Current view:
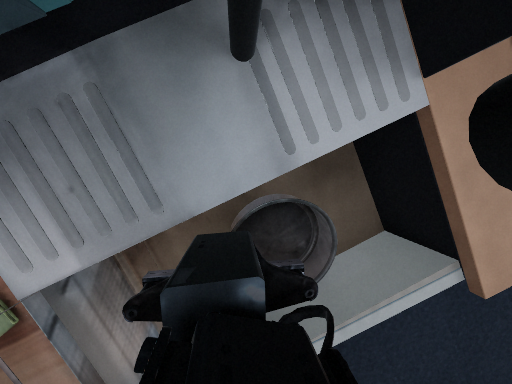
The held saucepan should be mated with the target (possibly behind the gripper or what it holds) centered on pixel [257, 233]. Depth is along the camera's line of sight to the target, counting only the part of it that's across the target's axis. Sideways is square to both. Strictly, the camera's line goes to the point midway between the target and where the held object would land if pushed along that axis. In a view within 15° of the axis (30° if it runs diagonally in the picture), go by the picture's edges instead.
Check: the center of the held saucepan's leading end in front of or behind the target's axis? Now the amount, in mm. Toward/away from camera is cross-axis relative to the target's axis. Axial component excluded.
12 mm in front

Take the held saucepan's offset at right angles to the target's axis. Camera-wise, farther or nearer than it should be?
Nearer

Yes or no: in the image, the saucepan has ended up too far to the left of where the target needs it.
No

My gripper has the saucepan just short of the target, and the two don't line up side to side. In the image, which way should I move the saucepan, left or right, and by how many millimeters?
Left, 16 mm

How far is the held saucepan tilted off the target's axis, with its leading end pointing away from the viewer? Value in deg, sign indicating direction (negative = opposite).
-11.1

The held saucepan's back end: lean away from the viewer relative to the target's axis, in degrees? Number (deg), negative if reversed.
11.1

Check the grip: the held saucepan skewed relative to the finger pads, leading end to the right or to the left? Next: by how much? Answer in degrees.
2.2° left

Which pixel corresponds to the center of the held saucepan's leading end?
(274, 236)

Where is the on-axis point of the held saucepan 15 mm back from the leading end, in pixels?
(278, 244)

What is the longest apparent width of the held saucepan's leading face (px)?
88

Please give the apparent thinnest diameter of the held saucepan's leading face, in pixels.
76

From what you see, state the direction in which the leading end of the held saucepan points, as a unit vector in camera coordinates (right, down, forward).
[-0.17, -0.29, 0.94]

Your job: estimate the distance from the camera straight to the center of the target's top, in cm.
25.1 cm

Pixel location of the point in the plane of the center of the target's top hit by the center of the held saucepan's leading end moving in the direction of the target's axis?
(265, 220)

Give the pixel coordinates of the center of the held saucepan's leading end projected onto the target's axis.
(264, 253)
